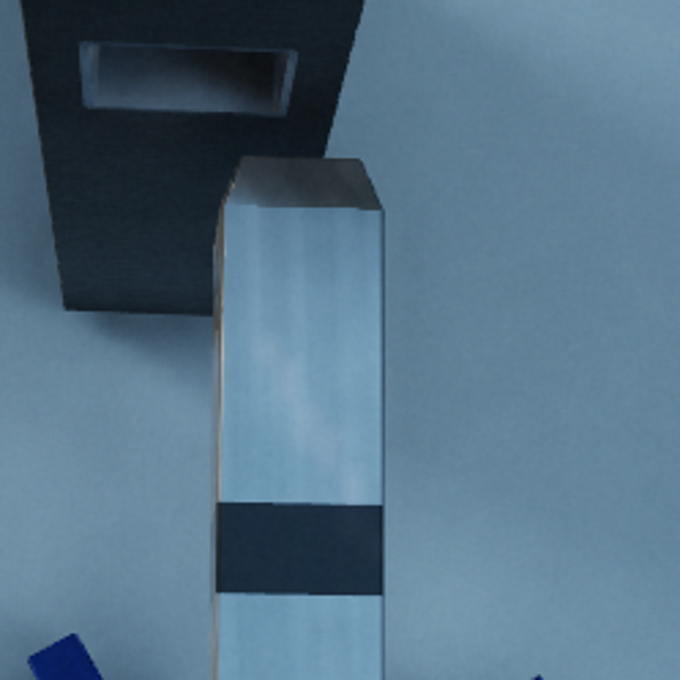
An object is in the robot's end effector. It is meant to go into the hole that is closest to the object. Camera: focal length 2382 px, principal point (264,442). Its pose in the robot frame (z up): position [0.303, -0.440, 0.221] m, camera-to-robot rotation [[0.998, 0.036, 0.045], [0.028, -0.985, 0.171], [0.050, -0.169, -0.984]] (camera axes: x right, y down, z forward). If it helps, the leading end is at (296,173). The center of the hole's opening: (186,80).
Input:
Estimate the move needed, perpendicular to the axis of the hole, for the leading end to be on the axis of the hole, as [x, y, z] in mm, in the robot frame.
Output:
[-7.9, 0.0, 8.0]
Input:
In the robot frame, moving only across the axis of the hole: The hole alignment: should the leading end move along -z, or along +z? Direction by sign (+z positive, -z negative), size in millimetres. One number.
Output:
+8.0
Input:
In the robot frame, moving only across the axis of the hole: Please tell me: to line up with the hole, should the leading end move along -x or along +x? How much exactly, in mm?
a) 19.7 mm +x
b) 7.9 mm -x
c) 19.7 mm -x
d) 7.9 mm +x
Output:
b
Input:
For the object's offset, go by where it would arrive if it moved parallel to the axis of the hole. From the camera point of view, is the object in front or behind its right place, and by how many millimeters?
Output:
Behind, 8.3 mm
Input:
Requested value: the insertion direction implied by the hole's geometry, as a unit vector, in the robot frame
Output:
[0.00, 1.00, 0.00]
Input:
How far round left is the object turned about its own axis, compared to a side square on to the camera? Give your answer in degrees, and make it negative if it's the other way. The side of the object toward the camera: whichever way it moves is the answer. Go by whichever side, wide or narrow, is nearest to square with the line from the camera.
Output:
-4
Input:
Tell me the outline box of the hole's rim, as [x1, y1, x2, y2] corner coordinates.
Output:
[87, 44, 289, 114]
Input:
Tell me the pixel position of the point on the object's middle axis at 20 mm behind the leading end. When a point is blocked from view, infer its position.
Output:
(295,457)
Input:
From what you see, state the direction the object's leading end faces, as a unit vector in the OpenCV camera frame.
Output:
[0.01, -0.98, 0.18]
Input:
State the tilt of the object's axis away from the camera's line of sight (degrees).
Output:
73 degrees
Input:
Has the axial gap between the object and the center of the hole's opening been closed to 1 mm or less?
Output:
No
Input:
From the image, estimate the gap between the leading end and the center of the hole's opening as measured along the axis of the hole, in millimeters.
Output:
3.7 mm
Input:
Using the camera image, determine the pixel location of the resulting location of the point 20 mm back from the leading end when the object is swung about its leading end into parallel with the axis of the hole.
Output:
(289,458)
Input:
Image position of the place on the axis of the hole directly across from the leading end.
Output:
(184,134)
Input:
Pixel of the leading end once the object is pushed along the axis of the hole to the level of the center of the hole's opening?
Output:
(298,122)
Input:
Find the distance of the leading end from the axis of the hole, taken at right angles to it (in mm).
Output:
11.3 mm
